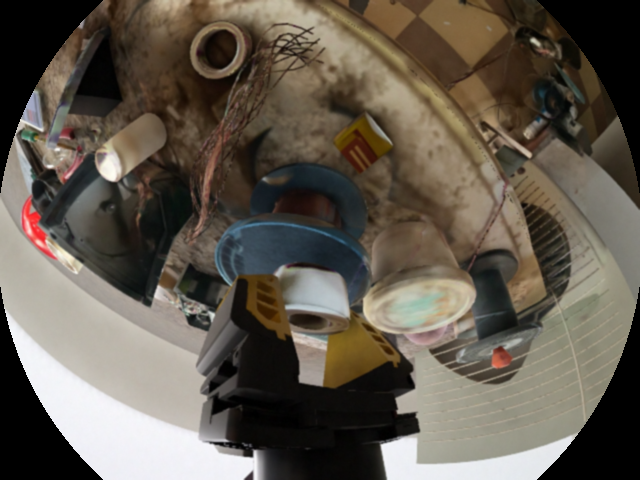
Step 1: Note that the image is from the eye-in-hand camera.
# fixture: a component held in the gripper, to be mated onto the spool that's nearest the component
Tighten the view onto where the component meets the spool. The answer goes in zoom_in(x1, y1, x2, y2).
zoom_in(80, 0, 460, 380)
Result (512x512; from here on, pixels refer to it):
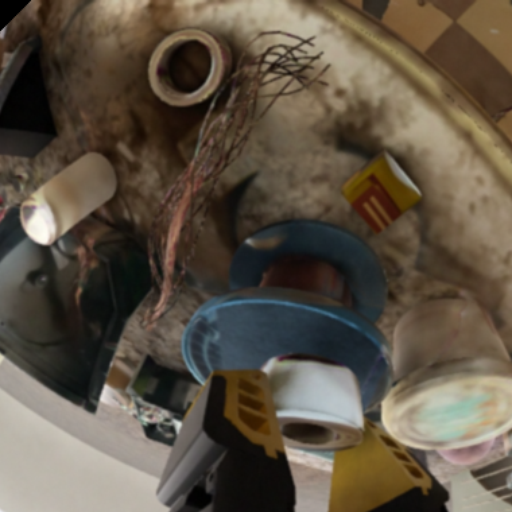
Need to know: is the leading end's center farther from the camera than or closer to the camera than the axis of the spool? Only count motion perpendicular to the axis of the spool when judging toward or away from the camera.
Closer
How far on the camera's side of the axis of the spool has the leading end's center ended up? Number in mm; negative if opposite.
22
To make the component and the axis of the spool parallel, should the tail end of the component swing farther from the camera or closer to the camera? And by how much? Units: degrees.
0 degrees
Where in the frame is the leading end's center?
(308, 383)
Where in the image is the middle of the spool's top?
(284, 376)
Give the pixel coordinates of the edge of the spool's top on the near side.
(294, 302)
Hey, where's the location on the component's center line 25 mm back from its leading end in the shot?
(302, 426)
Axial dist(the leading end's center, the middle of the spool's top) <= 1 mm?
No
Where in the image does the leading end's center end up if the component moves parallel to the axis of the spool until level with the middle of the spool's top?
(312, 360)
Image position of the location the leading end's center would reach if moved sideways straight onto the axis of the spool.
(280, 397)
